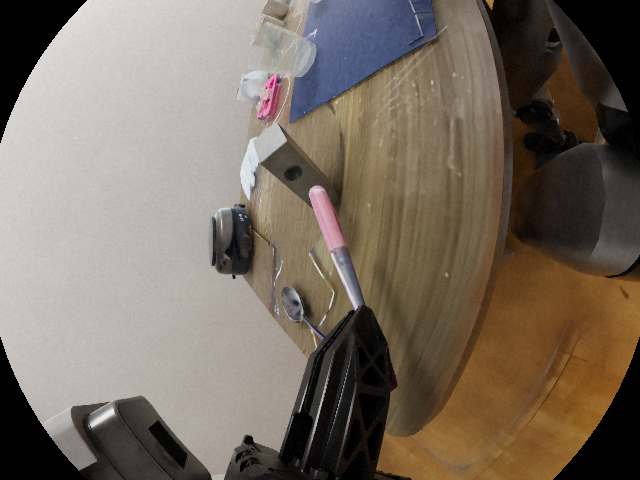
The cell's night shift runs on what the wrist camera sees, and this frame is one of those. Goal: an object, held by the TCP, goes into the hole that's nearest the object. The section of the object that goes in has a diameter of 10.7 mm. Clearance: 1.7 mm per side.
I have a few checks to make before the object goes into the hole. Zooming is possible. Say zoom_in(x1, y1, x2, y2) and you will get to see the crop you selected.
zoom_in(230, 120, 370, 260)
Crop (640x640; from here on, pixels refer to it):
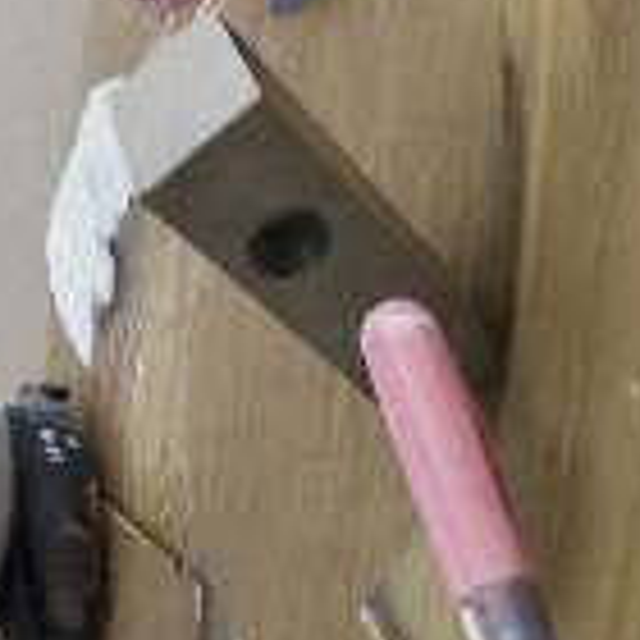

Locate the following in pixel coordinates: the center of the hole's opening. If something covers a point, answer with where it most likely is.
(289, 243)

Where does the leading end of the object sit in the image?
(389, 311)

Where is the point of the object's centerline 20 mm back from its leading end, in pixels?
(435, 431)

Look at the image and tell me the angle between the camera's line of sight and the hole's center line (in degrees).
39

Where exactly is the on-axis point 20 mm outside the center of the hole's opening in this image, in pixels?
(325, 318)

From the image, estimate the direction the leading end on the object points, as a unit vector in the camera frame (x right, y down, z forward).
[-0.29, -0.85, 0.43]

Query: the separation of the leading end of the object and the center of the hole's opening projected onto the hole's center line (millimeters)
33.3

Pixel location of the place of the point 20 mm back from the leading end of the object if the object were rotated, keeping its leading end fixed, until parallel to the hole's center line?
(445, 413)

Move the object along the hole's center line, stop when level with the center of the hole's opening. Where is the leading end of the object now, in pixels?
(318, 182)

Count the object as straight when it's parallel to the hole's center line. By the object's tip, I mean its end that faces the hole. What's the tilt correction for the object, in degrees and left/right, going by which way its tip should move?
6° left

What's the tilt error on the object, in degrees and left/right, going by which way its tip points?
6° right

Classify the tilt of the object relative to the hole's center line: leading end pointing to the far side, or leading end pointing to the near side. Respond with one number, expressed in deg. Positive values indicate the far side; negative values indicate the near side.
-8

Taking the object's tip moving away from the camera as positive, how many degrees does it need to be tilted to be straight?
8°

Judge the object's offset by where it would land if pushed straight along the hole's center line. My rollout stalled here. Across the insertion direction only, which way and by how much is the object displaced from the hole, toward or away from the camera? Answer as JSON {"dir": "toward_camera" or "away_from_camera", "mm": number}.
{"dir": "toward_camera", "mm": 8.3}

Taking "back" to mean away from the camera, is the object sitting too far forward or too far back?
too far forward
